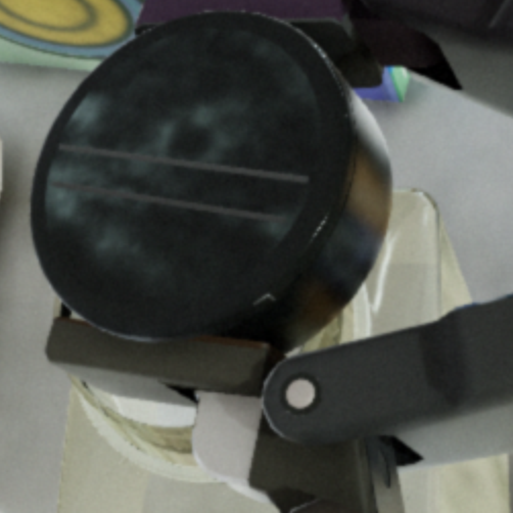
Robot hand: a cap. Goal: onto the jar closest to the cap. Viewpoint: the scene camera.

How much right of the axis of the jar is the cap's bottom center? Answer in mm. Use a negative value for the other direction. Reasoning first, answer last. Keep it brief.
Bottom at [230, 213], jar at [183, 294]
Gap along the axis ≈ 8.6 mm
Pushed straight on, it lands at [245, 234]
Its miss has a component of 65.6 px right
Scale that way ≈ 5.76 px/mm
Offset = 65.6 / 5.76 = 11.4 mm
So: 11.4
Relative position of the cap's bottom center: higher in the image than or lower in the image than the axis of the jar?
Higher
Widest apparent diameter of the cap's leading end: 337 px
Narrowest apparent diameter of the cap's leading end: 275 px
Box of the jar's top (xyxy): [52, 166, 327, 435]
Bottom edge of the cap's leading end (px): [242, 372]
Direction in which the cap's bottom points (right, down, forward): [0.54, 0.39, 0.75]
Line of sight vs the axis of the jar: 29°
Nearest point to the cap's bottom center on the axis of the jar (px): [166, 274]
